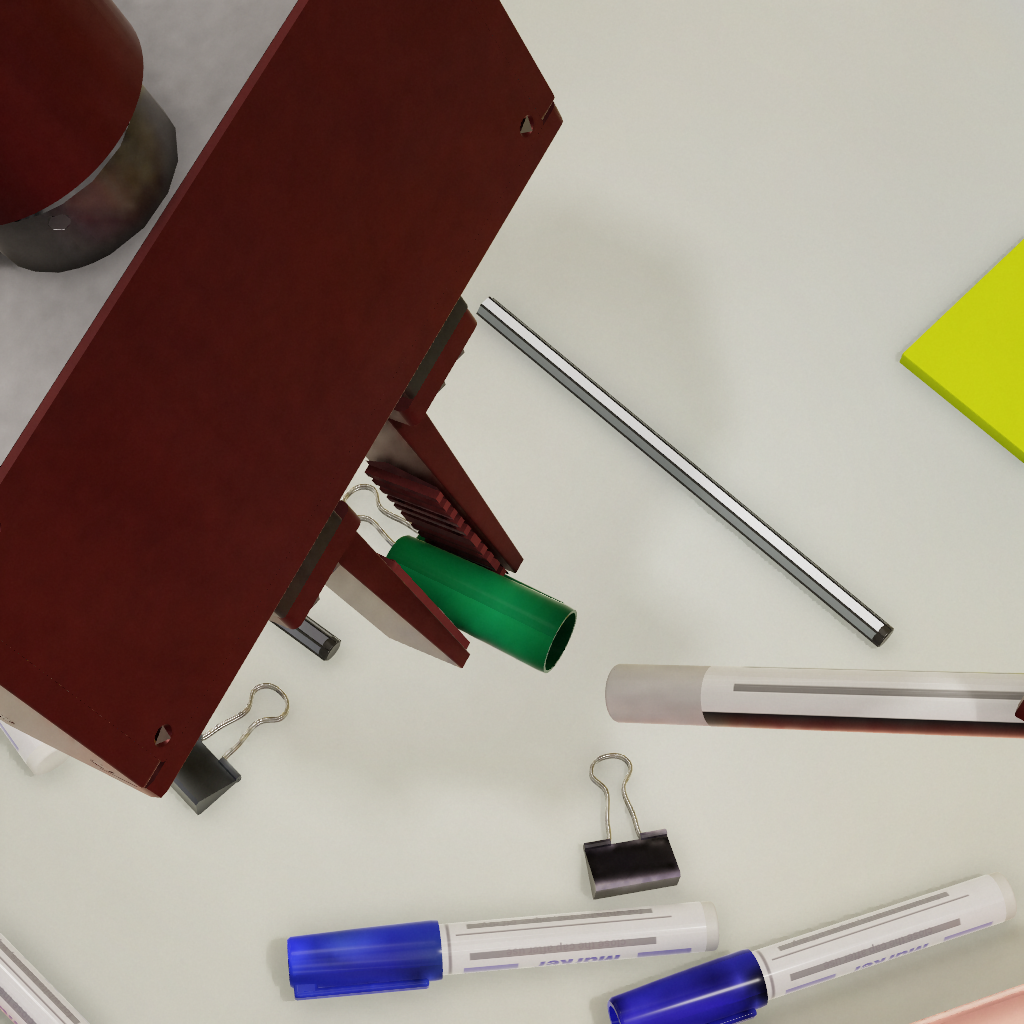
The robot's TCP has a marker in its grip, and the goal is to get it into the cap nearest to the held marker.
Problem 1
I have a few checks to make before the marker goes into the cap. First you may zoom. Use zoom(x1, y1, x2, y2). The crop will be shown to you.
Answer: zoom(410, 510, 810, 910)
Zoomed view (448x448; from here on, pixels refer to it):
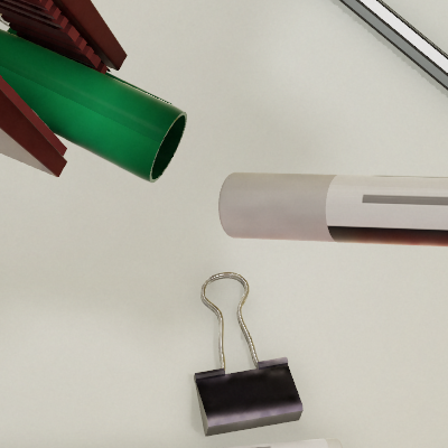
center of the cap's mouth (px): [168, 147]
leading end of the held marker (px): [231, 204]
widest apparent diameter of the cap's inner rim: 71 px
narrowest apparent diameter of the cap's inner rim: 15 px
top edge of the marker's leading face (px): [235, 172]
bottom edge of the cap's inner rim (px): [152, 179]
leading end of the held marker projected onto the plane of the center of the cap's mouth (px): [163, 171]
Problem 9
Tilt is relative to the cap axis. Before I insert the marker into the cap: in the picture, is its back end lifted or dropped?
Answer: Lifted
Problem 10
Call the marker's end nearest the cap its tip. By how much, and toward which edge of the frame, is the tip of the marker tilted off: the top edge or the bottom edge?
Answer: 22° toward the bottom edge
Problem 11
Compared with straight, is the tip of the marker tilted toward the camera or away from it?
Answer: The tip is tilted 18° away from the camera.
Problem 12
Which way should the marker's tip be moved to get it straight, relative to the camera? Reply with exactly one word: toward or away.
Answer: toward
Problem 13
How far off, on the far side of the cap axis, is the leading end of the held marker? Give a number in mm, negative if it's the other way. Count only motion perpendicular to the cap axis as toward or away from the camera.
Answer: +5
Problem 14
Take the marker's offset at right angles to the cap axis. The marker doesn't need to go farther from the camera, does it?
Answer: No, it doesn't.
